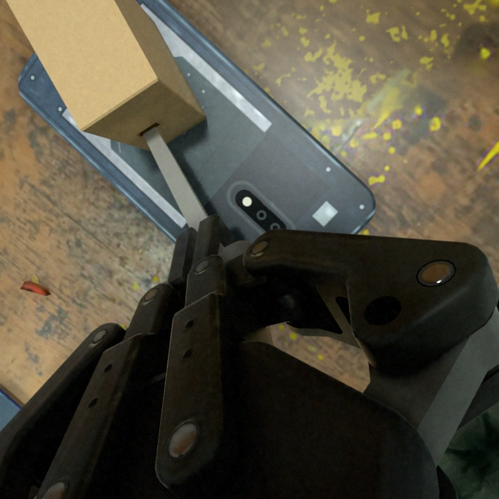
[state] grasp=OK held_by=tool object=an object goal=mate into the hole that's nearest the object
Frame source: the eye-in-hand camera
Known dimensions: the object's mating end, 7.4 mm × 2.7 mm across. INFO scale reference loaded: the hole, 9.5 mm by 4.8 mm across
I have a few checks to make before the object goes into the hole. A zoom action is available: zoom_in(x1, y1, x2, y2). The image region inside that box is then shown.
zoom_in(100, 110, 210, 220)
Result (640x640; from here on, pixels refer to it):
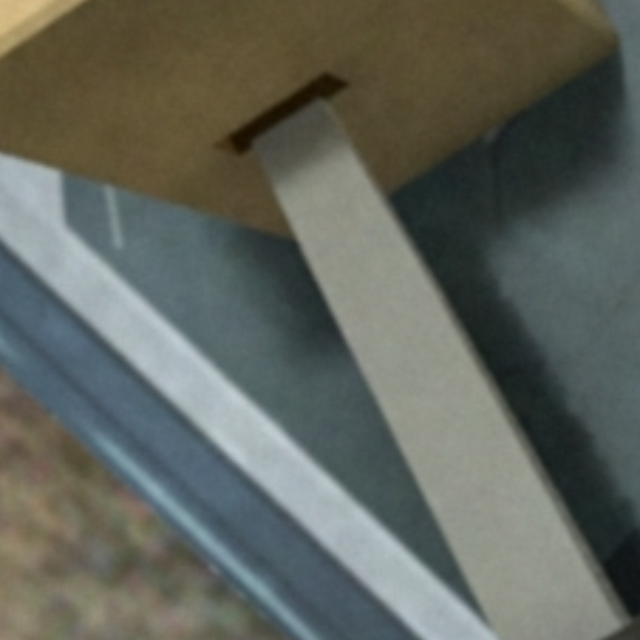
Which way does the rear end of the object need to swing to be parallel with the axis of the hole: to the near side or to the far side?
far side
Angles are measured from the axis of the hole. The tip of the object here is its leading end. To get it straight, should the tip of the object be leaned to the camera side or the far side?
Lean it 5° to the camera side.
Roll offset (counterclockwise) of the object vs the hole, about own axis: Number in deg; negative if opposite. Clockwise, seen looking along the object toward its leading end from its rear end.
-1
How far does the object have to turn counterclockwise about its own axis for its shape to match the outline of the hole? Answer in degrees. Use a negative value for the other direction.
1
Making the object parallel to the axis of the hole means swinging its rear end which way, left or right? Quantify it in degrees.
1° right
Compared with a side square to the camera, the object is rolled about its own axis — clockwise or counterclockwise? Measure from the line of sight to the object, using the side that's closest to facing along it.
counterclockwise
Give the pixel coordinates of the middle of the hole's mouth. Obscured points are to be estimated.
(281, 115)
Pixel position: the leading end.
(290, 123)
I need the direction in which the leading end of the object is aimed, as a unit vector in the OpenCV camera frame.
[-0.48, -0.88, 0.05]
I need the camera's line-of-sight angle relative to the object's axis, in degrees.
67
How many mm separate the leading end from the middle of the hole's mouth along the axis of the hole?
1 mm
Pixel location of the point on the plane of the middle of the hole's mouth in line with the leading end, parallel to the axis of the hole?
(286, 115)
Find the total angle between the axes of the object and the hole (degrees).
5
